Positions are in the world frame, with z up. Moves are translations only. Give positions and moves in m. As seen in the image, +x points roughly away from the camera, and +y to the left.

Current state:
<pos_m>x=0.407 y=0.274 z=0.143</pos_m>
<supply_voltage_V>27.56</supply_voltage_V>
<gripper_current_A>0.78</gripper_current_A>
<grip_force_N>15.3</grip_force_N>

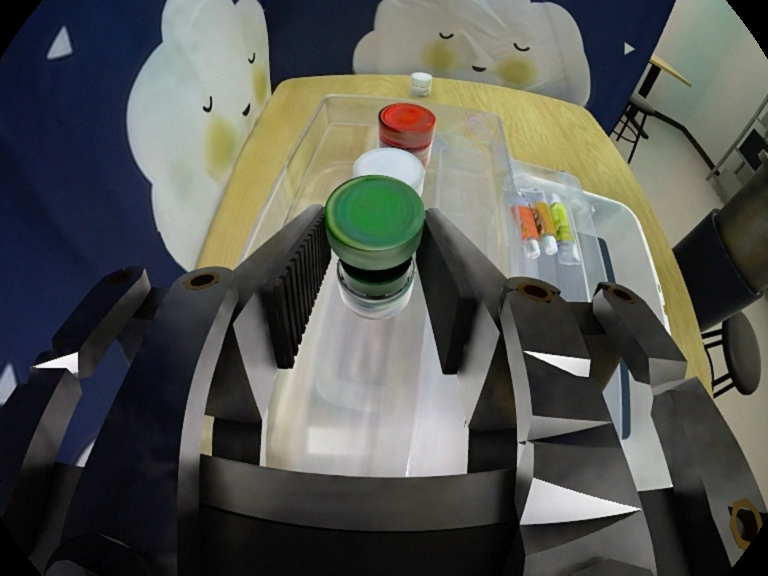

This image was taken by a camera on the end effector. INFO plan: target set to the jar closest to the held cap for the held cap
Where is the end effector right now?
x=0.407 y=0.274 z=0.143
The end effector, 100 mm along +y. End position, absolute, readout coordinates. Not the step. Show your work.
Now at x=0.407 y=0.274 z=0.143
Move by x=0.000 y=0.100 z=0.000
x: 0.407 + 0.000 = 0.407
y: 0.274 + 0.100 = 0.374
z: 0.143 + 0.000 = 0.143
=> x=0.407 y=0.374 z=0.143
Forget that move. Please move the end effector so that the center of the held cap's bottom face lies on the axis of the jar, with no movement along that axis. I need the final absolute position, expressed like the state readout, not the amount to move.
x=0.404 y=0.273 z=0.143
